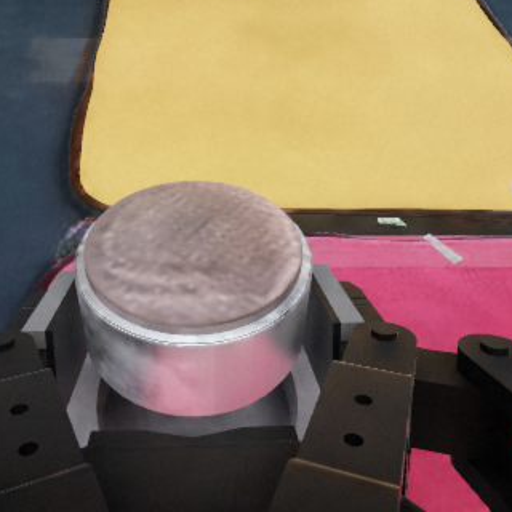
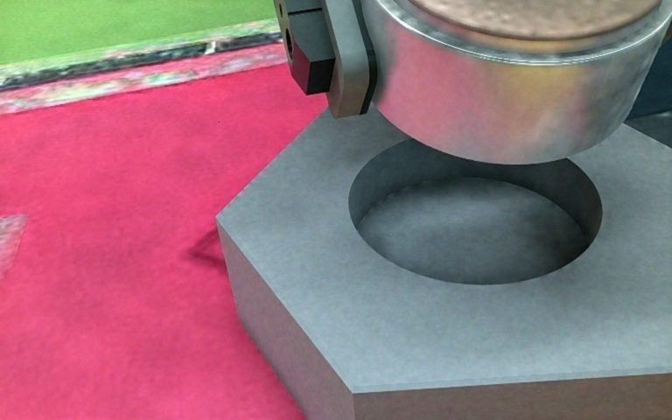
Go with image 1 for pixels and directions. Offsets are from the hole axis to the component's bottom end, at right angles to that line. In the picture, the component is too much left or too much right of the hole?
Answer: Too much left

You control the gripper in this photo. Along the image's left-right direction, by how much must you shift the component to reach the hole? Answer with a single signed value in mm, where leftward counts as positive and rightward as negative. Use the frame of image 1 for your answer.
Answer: -0.8 mm

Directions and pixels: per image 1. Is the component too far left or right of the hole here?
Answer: left

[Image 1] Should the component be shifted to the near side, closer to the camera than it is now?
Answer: Yes

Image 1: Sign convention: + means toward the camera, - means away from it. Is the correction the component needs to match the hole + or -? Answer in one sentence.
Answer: The correction is +.

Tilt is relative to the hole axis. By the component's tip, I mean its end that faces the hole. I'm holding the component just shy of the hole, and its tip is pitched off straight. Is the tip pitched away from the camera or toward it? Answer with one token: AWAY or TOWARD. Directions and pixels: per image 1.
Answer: TOWARD
